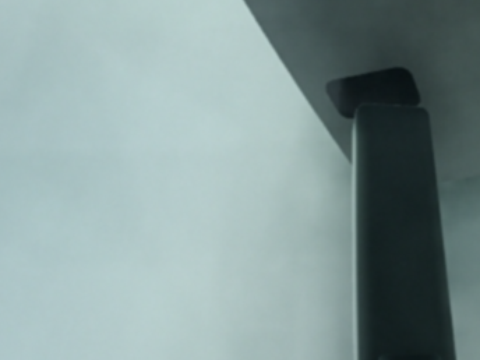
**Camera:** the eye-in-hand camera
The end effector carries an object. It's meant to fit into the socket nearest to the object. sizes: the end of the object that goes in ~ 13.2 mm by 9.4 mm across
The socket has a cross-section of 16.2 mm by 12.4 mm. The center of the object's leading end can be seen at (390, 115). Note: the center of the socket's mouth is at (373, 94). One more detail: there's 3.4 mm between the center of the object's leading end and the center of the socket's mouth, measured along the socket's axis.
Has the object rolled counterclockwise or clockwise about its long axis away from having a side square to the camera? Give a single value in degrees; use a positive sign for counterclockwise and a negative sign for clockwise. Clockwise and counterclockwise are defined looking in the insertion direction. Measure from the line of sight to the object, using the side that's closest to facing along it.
-8

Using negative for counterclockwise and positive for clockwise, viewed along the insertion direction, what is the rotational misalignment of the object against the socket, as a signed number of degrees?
+23°

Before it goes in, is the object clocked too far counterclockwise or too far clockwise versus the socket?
clockwise

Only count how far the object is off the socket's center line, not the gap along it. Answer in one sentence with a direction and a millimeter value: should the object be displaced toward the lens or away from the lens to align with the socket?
It should be displaced 2 mm toward the lens.

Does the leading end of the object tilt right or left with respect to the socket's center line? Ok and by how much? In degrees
0 deg

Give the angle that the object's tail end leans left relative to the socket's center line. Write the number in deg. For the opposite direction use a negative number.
0

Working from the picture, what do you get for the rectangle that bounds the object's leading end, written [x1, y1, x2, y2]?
[353, 98, 427, 130]

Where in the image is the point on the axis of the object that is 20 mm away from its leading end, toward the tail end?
(395, 214)

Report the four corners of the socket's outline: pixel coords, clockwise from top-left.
(319, 82), (407, 64), (424, 105), (343, 120)

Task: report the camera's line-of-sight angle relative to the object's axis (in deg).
53

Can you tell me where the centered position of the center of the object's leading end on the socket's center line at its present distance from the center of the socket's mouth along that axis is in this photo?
(373, 109)

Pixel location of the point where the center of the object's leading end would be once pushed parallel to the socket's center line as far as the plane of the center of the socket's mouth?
(389, 100)
